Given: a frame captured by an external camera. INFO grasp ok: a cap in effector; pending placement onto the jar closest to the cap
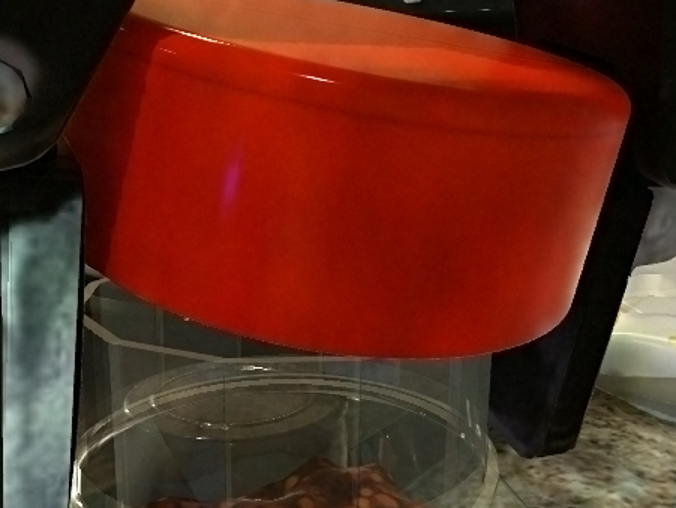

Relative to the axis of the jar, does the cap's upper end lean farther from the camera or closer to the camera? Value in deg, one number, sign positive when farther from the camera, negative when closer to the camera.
-10
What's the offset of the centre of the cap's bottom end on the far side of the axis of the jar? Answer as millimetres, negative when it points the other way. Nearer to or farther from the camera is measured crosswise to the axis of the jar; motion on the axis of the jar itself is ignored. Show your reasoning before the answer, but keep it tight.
Leading end at [323, 231], jar at [284, 294]
Gap along the axis ≈ 9.0 mm
Pushed straight on, it lands at [322, 308]
Its miss has a component of 14.0 px closer to the camera
Scale that way ≈ 2.25 px/mm
Offset = 14.0 / 2.25 = 6.2 mm
Final answer: -6.2
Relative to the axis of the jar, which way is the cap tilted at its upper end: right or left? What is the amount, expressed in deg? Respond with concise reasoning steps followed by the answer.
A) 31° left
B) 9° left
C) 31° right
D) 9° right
Leading end at [323, 231]
20 mm back along its center line: [356, 51]
If it were straight, that would be at [325, 46]
The difference has a component of 29.3 px right
At about 9.55 px/mm, that's 29.3 / 9.55 = 3.1 mm
Its upper end leans asin(3.1 / 20) = 9° that way, so its leading end points left
Final answer: D
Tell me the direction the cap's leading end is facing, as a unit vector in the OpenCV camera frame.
[-0.18, 0.90, 0.39]
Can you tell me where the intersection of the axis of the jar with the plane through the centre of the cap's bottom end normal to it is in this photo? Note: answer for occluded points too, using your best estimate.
[284, 221]
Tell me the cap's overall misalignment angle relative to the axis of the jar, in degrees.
14°
